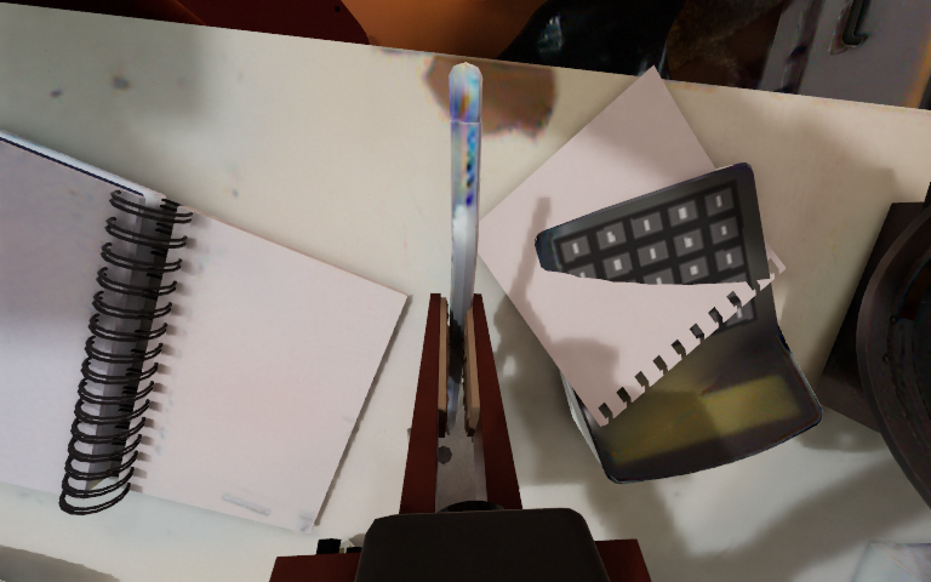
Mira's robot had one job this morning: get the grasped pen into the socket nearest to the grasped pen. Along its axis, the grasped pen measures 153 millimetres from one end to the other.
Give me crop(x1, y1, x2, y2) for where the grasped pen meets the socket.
crop(380, 360, 510, 490)
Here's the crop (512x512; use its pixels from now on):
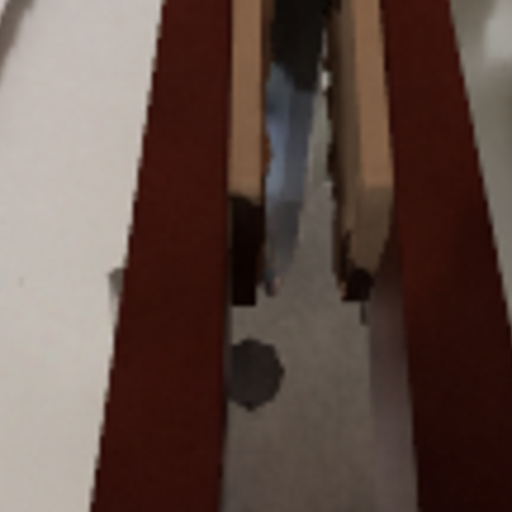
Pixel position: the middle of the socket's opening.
[250, 373]
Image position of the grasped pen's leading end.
[271, 292]
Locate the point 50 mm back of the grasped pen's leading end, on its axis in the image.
[283, 49]
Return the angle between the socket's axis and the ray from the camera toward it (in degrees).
24.9°
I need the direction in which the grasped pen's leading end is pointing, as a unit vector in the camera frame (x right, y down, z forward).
[-0.06, 0.81, 0.58]
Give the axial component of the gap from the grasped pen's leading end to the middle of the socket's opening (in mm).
14.2 mm
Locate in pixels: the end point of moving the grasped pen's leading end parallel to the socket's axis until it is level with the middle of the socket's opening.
[268, 345]
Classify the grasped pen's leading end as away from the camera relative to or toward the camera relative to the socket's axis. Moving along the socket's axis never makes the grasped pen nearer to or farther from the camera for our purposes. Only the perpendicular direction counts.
Away
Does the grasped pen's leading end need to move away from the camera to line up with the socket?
No
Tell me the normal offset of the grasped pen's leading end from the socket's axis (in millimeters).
4.3 mm
